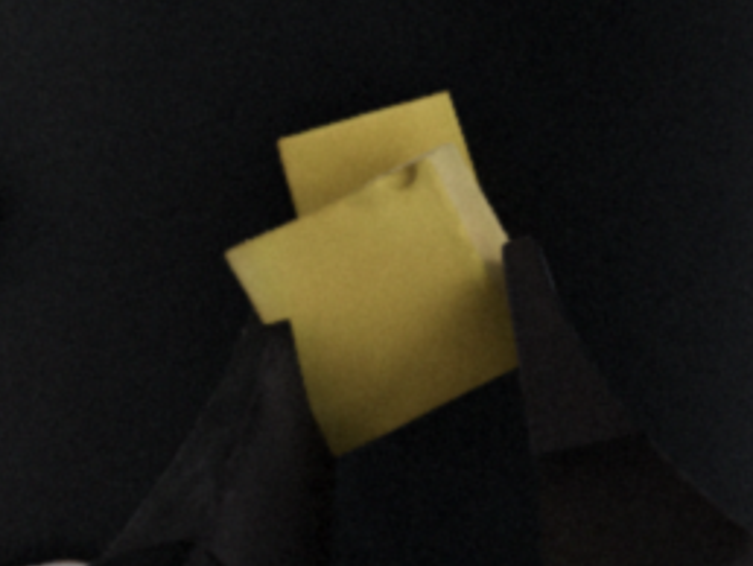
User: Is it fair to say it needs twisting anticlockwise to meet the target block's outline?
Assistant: No

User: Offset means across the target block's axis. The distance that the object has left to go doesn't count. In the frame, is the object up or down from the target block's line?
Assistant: It's down from the line in the frame.

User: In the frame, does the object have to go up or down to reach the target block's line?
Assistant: It has to go up in the frame.

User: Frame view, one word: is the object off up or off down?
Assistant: down

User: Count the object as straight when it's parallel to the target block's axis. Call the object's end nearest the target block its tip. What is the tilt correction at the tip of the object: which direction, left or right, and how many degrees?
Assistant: Left, 9°

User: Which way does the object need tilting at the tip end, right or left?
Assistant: Left

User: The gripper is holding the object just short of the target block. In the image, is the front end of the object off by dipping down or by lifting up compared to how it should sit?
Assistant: up

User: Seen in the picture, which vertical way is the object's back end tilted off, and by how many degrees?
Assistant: Down, 12°

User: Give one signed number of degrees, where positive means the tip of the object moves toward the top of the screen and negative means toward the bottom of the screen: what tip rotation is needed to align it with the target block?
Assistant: -12

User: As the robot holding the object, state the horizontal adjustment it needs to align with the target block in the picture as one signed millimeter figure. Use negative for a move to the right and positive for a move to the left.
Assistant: +6.0 mm

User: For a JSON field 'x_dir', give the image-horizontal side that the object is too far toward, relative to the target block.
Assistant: right

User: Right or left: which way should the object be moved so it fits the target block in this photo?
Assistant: left

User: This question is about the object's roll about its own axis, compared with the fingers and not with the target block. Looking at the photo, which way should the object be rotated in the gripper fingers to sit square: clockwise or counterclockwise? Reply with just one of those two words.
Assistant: clockwise

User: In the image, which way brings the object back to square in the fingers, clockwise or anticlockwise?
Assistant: clockwise

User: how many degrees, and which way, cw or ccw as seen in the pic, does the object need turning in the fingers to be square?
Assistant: 14° cw
